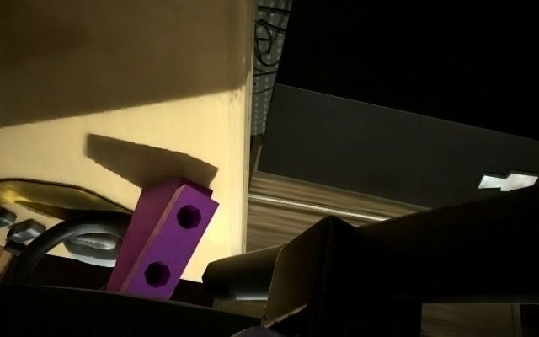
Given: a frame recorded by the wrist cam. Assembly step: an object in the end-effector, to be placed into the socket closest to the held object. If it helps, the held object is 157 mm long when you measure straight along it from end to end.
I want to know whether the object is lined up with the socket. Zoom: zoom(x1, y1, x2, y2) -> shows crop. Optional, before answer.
zoom(90, 147, 280, 337)
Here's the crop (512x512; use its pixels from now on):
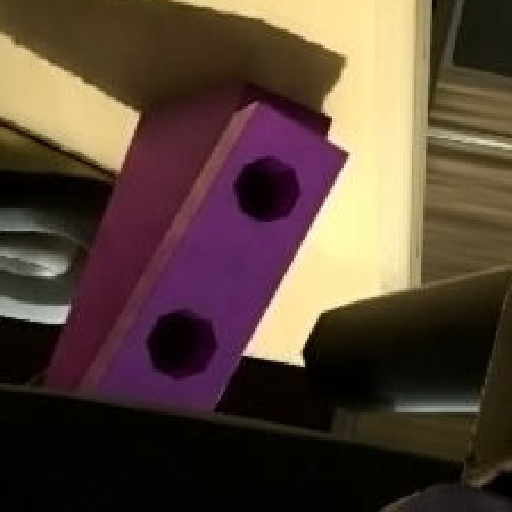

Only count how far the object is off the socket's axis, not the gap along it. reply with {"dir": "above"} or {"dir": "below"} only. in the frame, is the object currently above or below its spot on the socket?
{"dir": "above"}

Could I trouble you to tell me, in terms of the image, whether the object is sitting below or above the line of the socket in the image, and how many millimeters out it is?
Above, 3.8 mm

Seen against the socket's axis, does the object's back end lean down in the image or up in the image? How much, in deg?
4° up

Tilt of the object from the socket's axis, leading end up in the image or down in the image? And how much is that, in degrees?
4° down

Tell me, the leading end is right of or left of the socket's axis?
Left

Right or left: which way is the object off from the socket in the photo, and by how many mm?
Left, 7.0 mm

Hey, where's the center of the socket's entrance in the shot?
[182, 343]

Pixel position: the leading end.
[350, 356]

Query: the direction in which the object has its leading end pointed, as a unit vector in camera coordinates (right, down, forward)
[-0.39, 0.22, 0.89]

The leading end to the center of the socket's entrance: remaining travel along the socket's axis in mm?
Unclear when looking along the axis: roughly 135 to 173 mm. A side view would settle it.

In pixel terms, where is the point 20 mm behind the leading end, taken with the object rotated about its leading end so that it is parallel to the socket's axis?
[396, 363]

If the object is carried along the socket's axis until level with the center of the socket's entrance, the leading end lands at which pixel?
[153, 328]

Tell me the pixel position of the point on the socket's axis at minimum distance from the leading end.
[399, 383]
